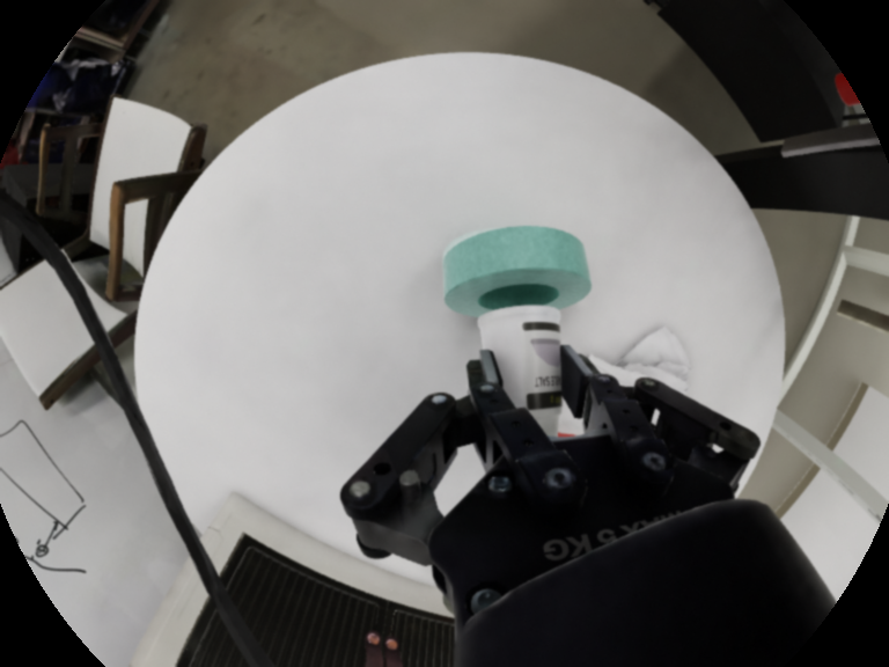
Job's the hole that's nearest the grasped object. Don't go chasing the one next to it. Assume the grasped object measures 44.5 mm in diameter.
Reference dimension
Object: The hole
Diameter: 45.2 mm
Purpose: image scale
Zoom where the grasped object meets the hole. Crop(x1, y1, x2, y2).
crop(440, 230, 630, 420)
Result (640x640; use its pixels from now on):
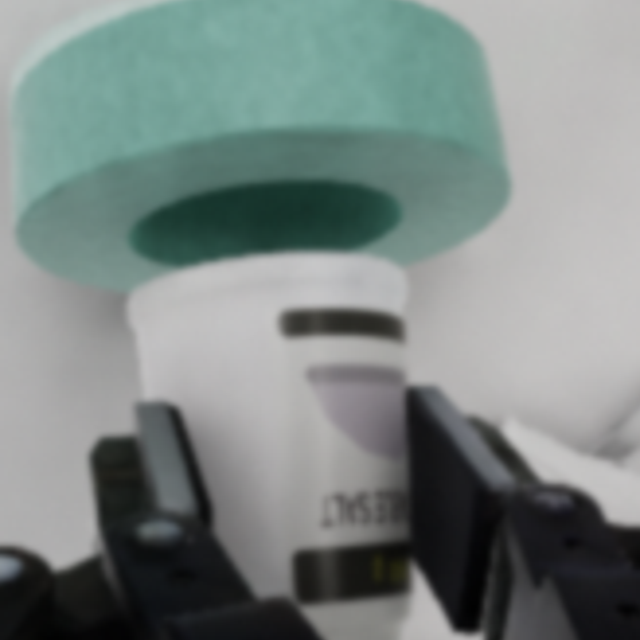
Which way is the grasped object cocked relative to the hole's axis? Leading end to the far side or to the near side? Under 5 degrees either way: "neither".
neither
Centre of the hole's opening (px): (265, 230)
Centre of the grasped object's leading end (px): (266, 285)
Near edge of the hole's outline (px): (260, 182)
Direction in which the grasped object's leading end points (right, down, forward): [-0.04, -0.98, 0.18]
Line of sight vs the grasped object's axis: 77 degrees
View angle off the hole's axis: 72 degrees
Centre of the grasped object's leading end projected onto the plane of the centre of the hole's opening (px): (260, 226)
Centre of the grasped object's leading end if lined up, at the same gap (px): (271, 289)
